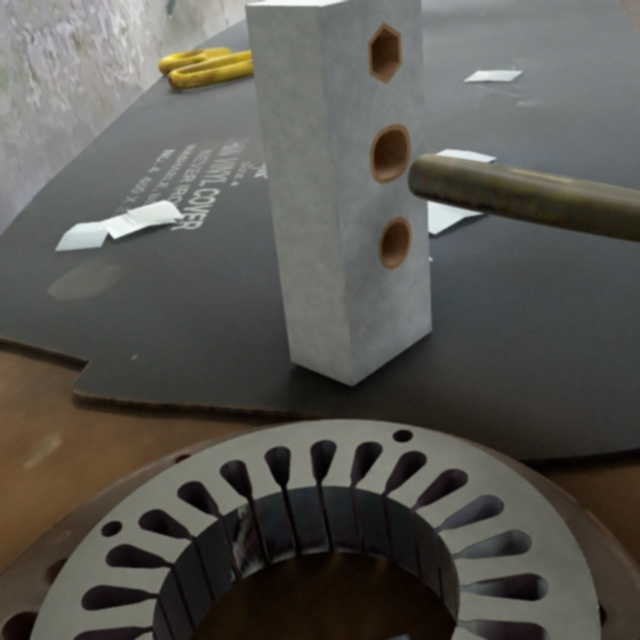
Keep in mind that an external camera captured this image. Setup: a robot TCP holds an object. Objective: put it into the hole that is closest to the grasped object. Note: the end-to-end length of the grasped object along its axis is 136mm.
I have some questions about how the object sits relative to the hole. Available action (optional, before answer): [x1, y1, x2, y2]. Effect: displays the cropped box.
[310, 10, 590, 290]
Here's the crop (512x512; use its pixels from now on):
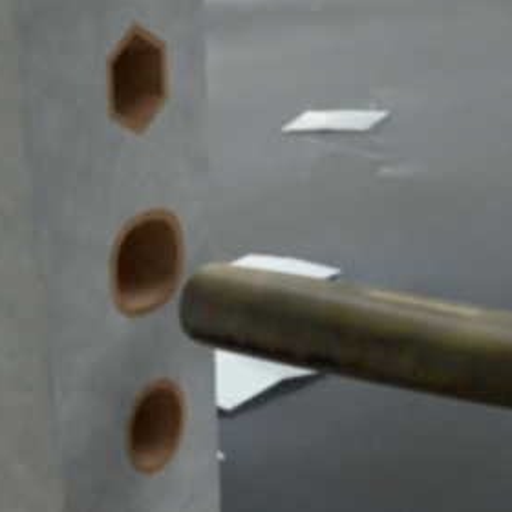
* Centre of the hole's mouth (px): (147, 263)
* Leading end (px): (195, 301)
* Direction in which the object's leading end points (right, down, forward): [-0.74, -0.27, 0.62]
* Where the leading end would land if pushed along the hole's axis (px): (158, 294)
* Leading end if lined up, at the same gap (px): (184, 269)
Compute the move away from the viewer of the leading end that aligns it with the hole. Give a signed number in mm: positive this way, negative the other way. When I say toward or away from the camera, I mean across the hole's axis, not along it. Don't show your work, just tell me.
-4
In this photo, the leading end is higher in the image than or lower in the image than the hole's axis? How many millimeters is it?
4 mm lower
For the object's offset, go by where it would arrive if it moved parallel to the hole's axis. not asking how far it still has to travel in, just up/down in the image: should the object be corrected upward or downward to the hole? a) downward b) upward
b
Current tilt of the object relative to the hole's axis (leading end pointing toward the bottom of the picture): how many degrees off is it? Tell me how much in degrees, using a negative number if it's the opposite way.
-1
